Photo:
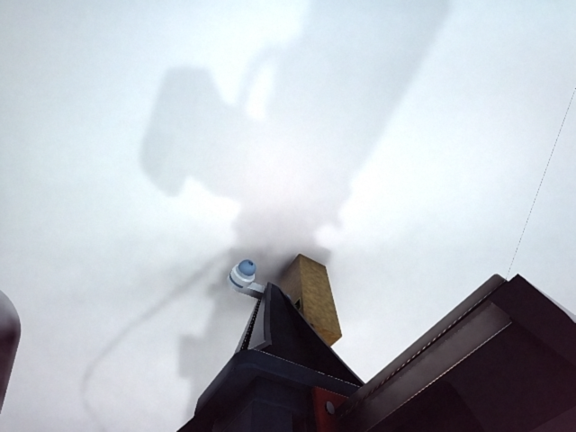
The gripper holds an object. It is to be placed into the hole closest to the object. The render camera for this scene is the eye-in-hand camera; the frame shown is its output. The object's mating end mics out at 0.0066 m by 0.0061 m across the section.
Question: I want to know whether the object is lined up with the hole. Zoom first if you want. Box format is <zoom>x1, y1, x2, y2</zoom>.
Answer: <zoom>220, 250, 320, 350</zoom>
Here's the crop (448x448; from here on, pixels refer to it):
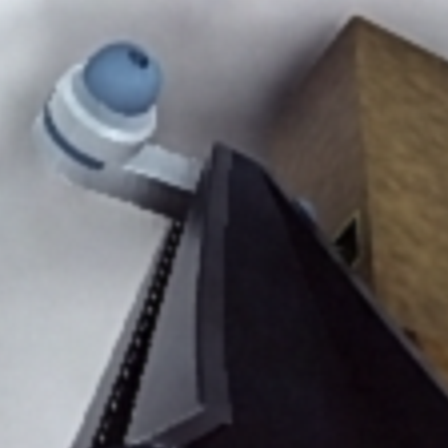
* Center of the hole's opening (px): [344, 250]
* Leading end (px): [305, 235]
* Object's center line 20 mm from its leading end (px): [183, 185]
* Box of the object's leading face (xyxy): [292, 204, 318, 266]
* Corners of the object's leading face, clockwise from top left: [314, 204], [318, 239], [295, 266], [292, 231]
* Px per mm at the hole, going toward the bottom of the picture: 7.3
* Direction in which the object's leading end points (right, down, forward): [0.84, 0.46, 0.30]
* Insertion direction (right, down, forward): [0.85, 0.46, 0.24]
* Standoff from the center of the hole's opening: 7.6 mm
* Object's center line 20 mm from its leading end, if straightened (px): [181, 182]
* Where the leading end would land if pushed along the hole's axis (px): [349, 254]
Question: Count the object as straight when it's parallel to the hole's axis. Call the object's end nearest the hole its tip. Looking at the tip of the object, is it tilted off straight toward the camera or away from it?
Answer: Away
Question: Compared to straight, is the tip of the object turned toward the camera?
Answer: No
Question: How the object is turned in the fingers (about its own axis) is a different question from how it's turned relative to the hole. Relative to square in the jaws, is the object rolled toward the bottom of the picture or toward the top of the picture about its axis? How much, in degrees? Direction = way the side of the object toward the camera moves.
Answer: Can't tell exactly from this view: somewhere between 4.0° up and 34.0° down. I'd look again from closer, or from another side.
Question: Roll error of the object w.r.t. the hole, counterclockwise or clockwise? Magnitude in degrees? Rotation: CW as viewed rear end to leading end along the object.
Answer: Can't tell exactly from this view: probably between 11.0° clockwise and 27.0° counterclockwise. I'd look again from closer, or from another side.
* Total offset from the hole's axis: 2.0 mm
